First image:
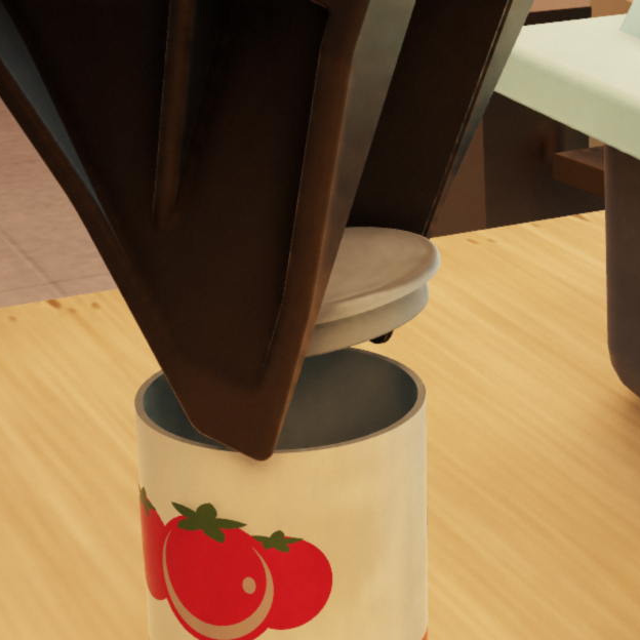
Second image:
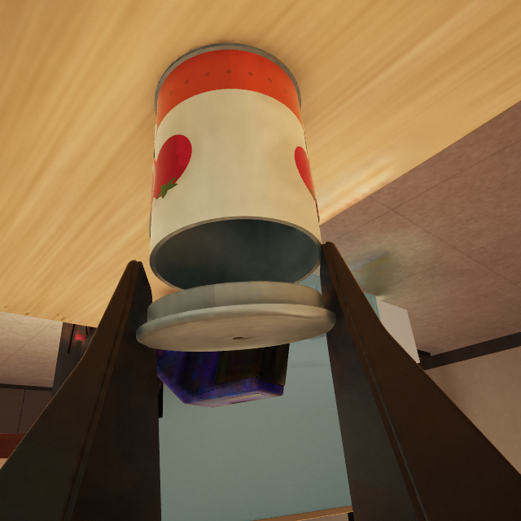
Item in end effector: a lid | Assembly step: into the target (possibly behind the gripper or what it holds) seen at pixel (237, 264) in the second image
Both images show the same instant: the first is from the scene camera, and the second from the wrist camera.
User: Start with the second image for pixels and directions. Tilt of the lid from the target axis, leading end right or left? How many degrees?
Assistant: 1° left
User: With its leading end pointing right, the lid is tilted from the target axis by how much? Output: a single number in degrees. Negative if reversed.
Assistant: -1
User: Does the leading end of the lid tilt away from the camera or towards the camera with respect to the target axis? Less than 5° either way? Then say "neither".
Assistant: Towards
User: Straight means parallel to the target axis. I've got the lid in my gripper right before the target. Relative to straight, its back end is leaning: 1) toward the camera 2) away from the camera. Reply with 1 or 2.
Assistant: 2
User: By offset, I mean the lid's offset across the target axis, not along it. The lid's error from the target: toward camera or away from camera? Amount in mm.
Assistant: Toward camera, 2.2 mm.
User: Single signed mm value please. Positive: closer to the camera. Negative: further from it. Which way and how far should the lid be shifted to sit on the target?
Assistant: -2.2
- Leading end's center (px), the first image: (293, 316)
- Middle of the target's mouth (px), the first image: (280, 394)
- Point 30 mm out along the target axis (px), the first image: (273, 206)
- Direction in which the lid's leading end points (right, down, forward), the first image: [0.15, 0.94, 0.31]
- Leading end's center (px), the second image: (236, 306)
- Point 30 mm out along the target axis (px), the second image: (244, 381)
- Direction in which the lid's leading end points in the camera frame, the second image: [-0.09, -0.94, 0.33]
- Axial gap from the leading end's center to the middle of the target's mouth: 12.5 mm
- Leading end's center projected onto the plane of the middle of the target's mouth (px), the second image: (233, 260)
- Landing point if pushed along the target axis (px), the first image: (296, 394)
